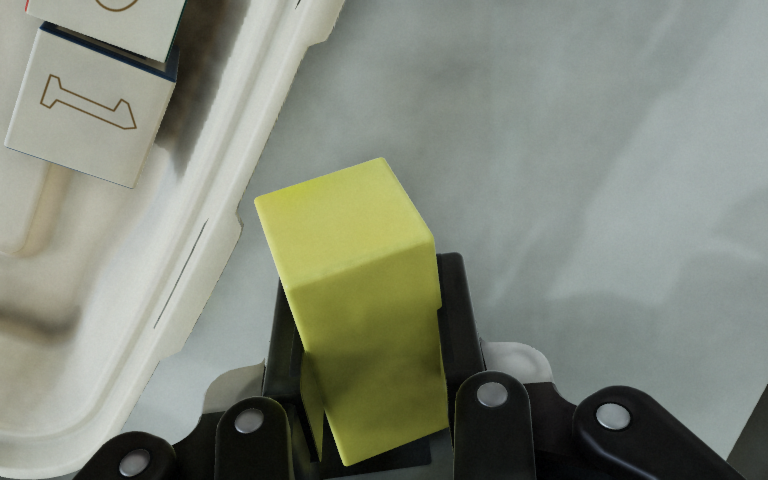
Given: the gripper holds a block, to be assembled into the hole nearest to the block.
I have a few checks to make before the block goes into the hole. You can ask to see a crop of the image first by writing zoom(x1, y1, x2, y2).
zoom(240, 70, 650, 480)
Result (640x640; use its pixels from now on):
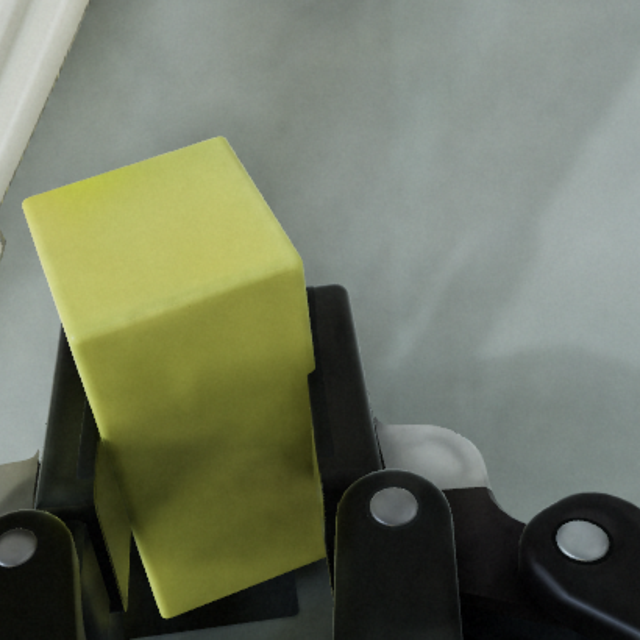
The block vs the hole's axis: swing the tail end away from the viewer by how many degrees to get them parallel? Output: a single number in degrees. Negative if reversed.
1
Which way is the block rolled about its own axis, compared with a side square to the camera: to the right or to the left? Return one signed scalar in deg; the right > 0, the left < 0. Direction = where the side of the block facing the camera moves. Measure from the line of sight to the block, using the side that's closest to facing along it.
8
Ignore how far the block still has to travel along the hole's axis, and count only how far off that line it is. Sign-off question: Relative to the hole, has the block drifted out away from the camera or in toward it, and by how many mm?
Out away from the camera, 2 mm
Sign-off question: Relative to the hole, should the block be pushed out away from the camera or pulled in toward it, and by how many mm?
In toward the camera, 2 mm
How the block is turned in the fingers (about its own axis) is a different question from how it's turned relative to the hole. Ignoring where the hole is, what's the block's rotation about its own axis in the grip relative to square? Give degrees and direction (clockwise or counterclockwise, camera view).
17° counterclockwise
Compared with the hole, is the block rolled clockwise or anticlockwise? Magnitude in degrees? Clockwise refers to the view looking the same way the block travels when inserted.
Anticlockwise, 15°
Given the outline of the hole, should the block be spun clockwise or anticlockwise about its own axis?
Clockwise
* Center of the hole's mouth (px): (196, 545)
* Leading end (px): (221, 516)
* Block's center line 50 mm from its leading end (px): (168, 287)
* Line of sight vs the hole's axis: 35°
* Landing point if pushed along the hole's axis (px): (224, 529)
